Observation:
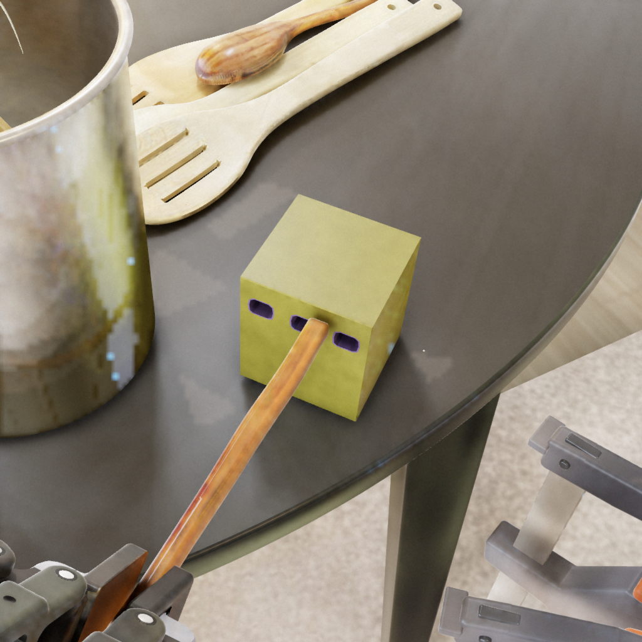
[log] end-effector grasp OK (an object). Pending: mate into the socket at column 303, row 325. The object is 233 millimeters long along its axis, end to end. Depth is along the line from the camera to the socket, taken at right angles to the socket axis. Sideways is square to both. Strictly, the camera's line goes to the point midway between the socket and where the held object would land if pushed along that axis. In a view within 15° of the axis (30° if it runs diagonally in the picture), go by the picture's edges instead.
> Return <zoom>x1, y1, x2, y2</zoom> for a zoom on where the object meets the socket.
<zoom>270, 290, 380, 400</zoom>
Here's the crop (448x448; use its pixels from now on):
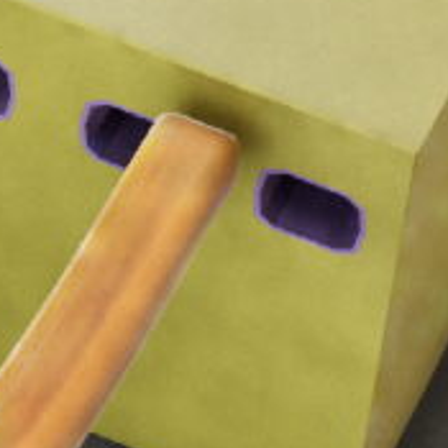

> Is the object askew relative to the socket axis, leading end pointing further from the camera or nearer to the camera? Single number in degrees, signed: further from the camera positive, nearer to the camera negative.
6

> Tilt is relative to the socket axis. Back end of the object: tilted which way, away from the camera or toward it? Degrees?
Toward the camera, 6°

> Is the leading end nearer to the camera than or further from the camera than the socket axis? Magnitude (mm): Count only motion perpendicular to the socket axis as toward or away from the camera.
9.5 mm nearer

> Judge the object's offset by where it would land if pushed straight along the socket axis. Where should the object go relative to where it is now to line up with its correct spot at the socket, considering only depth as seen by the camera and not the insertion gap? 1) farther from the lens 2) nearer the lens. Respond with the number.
1

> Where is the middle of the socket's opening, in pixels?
(134, 143)

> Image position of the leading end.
(201, 141)

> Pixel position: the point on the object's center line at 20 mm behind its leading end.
(121, 271)

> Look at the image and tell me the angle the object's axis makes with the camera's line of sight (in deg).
47

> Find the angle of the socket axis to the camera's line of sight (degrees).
53

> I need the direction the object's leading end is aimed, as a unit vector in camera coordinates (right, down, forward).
[0.38, -0.62, 0.69]

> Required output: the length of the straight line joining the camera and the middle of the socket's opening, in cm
37.6 cm

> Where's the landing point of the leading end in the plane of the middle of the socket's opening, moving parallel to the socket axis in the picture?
(211, 123)
